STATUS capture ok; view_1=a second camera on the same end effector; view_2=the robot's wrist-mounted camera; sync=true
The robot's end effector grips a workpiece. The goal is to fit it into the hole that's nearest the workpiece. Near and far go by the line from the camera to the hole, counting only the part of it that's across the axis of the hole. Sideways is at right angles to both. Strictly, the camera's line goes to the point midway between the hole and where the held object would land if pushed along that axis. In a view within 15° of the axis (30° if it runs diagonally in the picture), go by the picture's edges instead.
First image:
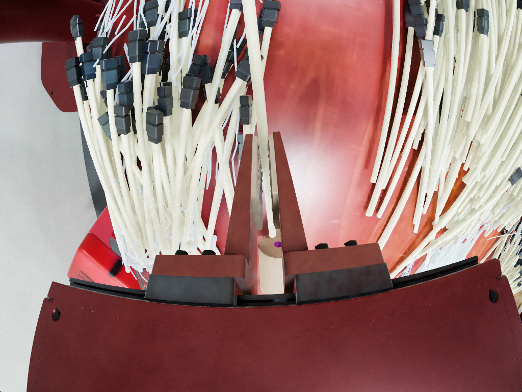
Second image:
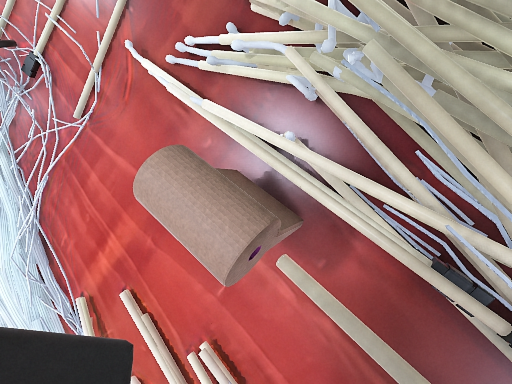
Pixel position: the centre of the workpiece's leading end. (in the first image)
(272, 235)
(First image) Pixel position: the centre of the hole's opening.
(278, 244)
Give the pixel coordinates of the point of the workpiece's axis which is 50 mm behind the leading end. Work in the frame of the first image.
(267, 180)
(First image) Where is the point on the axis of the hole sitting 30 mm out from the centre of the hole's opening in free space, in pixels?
(279, 209)
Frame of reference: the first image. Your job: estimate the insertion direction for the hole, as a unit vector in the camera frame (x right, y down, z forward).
[0.02, 0.88, 0.48]
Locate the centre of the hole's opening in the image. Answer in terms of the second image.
(254, 253)
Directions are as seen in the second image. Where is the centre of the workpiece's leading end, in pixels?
(281, 260)
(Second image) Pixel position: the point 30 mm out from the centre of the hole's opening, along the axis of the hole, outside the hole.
(327, 317)
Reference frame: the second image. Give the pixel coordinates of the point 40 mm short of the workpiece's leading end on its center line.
(396, 367)
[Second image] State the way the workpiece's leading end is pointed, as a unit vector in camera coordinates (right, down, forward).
[-0.64, -0.50, 0.58]
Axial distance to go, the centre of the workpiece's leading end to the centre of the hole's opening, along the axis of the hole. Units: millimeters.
8.6 mm
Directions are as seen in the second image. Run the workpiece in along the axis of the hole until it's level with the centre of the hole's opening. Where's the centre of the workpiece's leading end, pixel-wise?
(261, 243)
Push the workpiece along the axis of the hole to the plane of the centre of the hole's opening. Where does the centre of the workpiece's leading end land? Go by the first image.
(272, 244)
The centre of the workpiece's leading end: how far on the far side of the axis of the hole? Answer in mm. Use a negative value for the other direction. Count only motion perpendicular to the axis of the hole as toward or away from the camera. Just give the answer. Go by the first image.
0.2
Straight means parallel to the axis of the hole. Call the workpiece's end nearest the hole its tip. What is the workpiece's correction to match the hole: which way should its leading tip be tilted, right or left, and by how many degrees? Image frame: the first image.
Left, 3 degrees
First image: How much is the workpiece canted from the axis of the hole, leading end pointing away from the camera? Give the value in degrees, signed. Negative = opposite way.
15
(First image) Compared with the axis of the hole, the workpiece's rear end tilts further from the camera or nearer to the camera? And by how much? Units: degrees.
nearer, 15°
